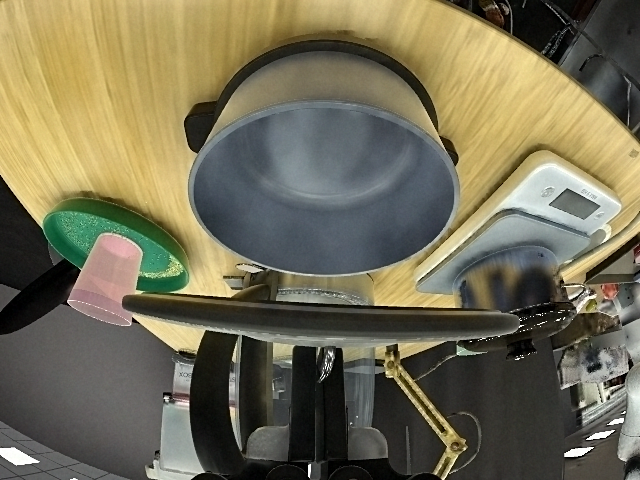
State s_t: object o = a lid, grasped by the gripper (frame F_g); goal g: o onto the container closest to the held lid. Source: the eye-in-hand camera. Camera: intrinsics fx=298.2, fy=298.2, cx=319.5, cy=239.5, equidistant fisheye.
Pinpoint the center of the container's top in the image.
(323, 220)

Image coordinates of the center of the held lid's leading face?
(320, 314)

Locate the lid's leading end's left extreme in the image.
(156, 298)

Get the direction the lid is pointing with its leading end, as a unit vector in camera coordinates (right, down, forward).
[0.05, -0.96, 0.27]

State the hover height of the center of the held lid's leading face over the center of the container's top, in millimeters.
48.0

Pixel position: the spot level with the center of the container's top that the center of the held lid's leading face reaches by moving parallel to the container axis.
(323, 200)

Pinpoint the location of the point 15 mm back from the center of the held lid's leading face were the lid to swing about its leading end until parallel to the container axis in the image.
(319, 358)

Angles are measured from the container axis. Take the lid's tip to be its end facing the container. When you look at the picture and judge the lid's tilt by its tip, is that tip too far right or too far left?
The tip is too far right.

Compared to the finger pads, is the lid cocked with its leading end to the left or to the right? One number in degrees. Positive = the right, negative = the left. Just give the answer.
0

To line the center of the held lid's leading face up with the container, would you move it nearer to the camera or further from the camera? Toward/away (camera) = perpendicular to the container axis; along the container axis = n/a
further

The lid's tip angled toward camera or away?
toward

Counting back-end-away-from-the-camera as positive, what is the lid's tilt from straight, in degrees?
15 degrees

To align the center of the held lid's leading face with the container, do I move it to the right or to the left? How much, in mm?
0.3 mm right
